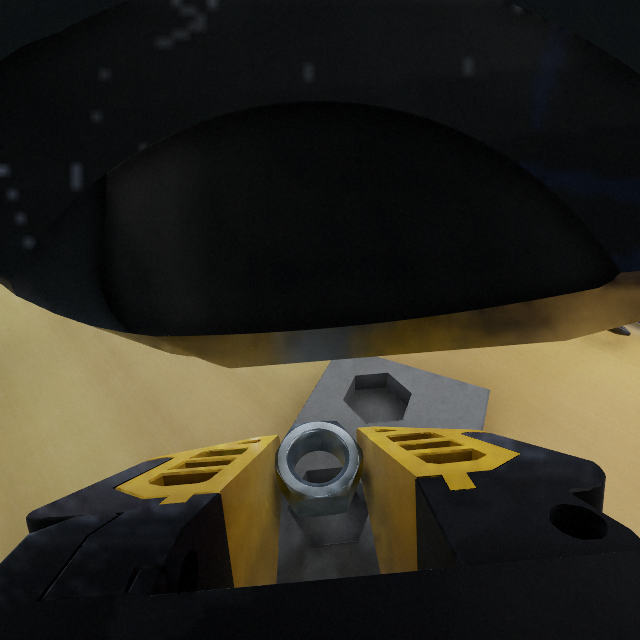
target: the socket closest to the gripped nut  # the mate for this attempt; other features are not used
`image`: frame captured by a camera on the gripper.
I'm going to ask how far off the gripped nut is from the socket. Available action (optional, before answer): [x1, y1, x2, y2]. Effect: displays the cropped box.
[220, 390, 430, 600]
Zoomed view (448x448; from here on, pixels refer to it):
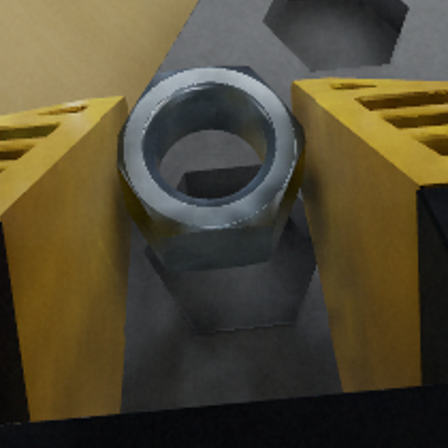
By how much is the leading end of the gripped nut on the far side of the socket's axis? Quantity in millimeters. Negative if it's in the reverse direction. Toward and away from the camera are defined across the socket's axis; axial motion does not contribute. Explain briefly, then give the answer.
Leading end at (211, 185), socket at (236, 242)
Gap along the axis ≈ 17.5 mm
Pushed straight in, it lands at (216, 244)
Its miss has a component of 0.7 px closer to the camera
Scale that way ≈ 6.81 px/mm
Offset = 0.7 / 6.81 = 0.1 mm
Answer: -0.1
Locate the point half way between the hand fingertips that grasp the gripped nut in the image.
(208, 127)
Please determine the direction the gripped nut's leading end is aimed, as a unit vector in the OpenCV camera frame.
[0.02, 0.74, 0.67]
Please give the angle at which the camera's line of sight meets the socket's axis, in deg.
24 deg
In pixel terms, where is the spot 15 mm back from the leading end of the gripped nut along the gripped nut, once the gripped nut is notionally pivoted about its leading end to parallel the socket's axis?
(206, 124)
